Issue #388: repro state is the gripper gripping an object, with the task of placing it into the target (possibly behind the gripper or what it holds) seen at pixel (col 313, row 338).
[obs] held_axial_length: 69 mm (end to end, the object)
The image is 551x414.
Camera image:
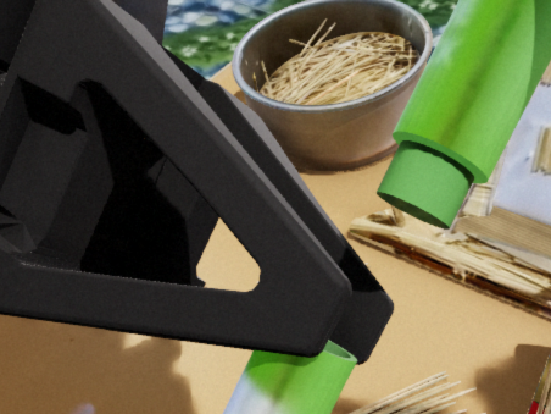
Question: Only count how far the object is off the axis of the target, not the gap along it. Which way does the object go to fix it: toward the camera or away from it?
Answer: Away from the camera, 4 mm.
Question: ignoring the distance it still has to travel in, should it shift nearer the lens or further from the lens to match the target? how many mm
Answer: further from the lens, 4 mm
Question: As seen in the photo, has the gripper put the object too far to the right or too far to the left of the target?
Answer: It has put it too far to the right.
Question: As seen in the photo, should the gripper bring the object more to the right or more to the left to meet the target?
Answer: It should bring it more to the left.
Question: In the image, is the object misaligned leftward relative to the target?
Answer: No
